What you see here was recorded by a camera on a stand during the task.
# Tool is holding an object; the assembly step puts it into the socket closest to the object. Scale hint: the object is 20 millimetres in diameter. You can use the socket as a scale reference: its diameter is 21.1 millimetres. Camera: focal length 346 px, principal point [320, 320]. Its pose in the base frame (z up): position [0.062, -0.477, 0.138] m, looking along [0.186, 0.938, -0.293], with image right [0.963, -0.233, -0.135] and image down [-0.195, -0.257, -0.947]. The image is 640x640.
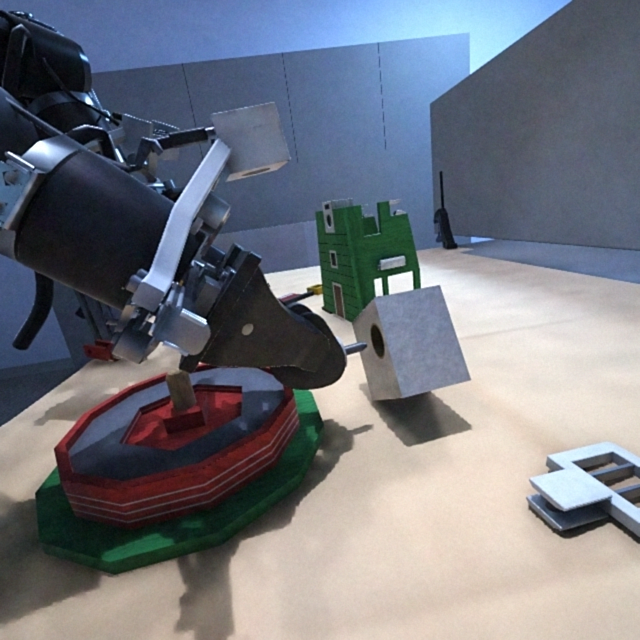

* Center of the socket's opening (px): [377, 341]
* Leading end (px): [366, 344]
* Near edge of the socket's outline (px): [382, 339]
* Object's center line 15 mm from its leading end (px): [344, 351]
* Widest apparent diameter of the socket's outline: 33 px
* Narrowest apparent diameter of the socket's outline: 11 px
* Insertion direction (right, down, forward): [0.96, -0.19, 0.19]
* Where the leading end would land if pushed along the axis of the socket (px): [378, 342]

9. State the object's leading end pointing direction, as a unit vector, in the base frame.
[1.00, 0.08, 0.03]

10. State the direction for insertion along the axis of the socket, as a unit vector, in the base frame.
[1.00, 0.00, 0.00]

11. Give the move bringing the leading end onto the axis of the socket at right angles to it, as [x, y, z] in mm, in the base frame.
[0.0, 2.4, 0.0]

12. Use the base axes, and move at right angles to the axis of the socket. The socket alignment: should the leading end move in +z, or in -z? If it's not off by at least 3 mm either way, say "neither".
neither

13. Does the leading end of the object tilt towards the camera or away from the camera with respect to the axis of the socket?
Away

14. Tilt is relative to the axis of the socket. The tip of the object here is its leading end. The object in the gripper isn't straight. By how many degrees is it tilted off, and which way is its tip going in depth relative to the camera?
3°, tip away from the camera
